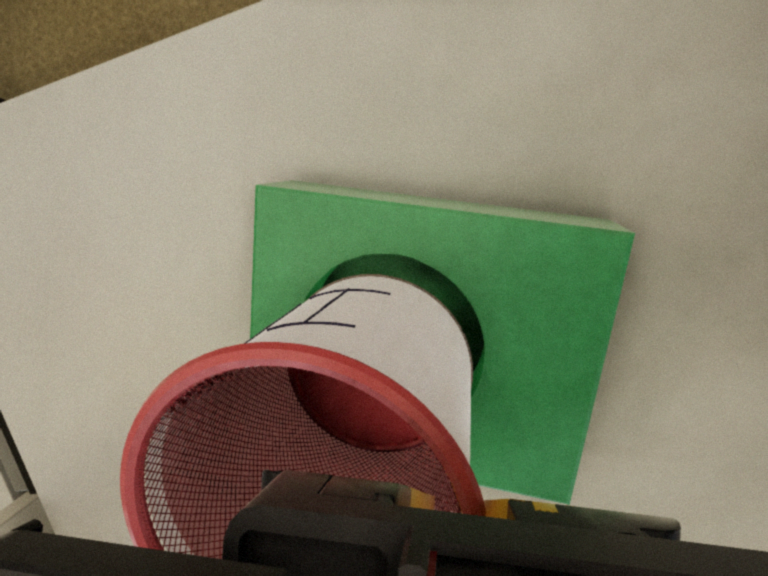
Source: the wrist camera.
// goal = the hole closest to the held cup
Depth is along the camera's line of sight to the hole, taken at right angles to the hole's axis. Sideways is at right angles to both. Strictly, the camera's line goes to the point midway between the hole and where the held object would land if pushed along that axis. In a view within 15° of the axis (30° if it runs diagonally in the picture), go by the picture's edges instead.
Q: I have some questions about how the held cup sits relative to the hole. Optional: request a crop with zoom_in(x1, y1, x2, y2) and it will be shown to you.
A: zoom_in(260, 170, 610, 520)
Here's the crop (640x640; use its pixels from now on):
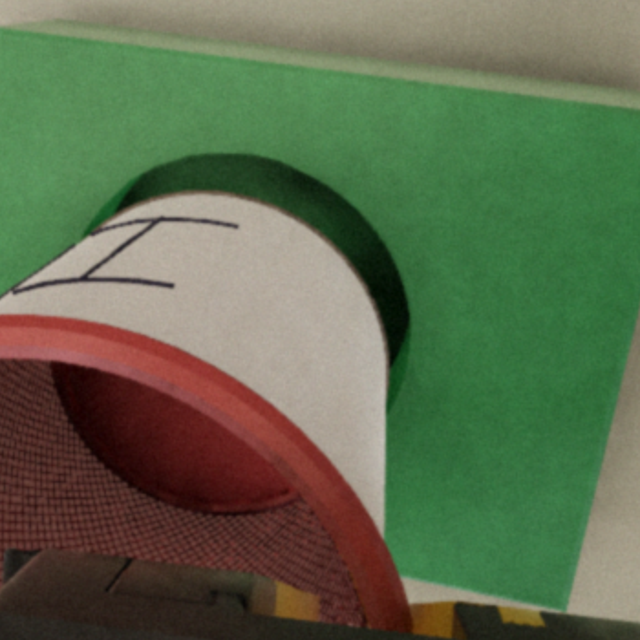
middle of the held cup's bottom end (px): (213, 358)
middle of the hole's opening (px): (230, 327)
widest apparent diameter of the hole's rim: 353 px
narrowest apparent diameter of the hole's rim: 323 px
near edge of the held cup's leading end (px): (291, 210)
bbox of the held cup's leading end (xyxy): [49, 189, 388, 511]
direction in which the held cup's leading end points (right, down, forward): [0.20, -0.25, 0.95]
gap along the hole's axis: 10.5 mm
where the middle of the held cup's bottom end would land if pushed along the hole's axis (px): (222, 340)
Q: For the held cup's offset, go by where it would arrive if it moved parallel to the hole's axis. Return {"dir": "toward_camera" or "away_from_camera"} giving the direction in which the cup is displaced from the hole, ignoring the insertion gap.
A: {"dir": "away_from_camera"}
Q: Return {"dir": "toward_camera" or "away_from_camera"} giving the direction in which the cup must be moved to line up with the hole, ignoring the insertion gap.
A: {"dir": "toward_camera"}
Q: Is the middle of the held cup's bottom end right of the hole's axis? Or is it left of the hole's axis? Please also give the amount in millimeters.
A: left, 0.2 mm
